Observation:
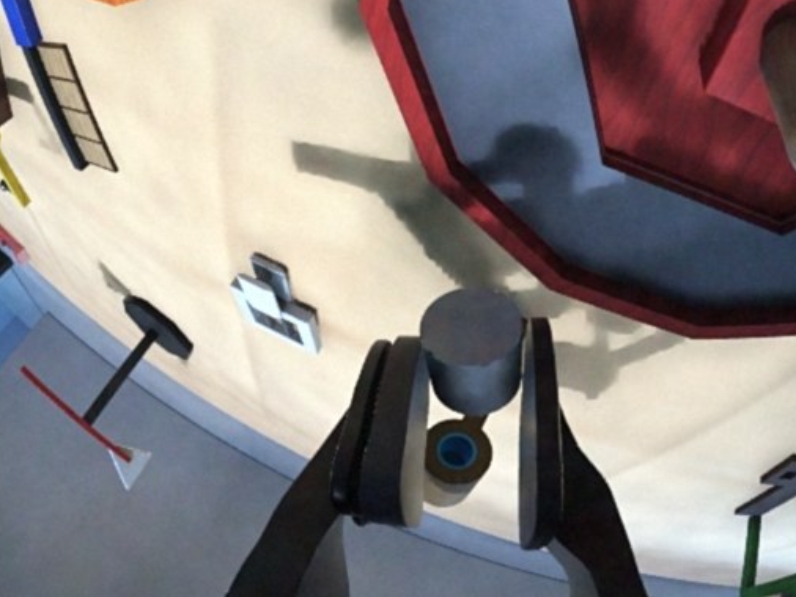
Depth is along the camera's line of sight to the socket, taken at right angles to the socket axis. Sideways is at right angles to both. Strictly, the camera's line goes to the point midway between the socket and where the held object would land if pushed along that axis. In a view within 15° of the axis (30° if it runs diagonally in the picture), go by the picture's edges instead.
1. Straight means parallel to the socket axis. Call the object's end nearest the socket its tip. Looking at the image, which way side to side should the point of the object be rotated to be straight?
Left
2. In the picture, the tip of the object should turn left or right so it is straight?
left
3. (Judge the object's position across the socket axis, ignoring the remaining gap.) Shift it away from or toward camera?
Toward
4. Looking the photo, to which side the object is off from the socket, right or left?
Right
